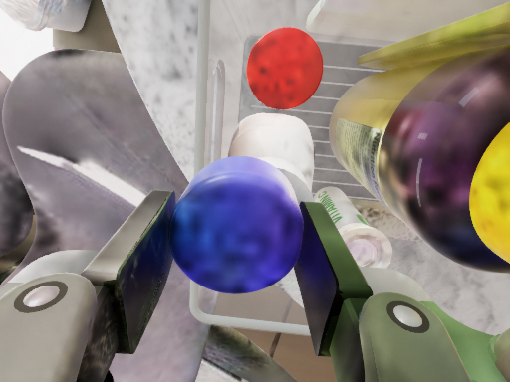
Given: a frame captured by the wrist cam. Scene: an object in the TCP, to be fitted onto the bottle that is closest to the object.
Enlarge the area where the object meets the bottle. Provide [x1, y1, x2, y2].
[120, 70, 370, 320]
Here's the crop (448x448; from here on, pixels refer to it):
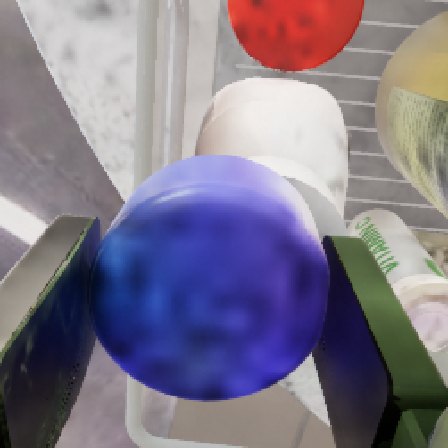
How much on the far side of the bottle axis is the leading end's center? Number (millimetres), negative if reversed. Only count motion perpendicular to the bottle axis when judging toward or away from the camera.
-2.3
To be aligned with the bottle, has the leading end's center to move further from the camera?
Yes
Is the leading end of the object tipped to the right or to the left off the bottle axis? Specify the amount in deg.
3.7 deg left
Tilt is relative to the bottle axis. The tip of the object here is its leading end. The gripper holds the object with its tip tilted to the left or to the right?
The tip is tilted to the left.
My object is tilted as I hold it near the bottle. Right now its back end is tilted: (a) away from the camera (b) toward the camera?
a
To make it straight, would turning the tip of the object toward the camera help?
No
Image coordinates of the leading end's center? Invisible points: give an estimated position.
[215, 256]
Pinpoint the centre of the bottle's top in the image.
[262, 263]
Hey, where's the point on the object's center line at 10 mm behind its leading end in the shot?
[212, 285]
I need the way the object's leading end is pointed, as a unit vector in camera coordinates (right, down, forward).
[-0.01, -0.41, 0.91]
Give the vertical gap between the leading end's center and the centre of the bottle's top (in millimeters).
5.2
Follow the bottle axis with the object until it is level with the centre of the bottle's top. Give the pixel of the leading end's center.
[217, 246]
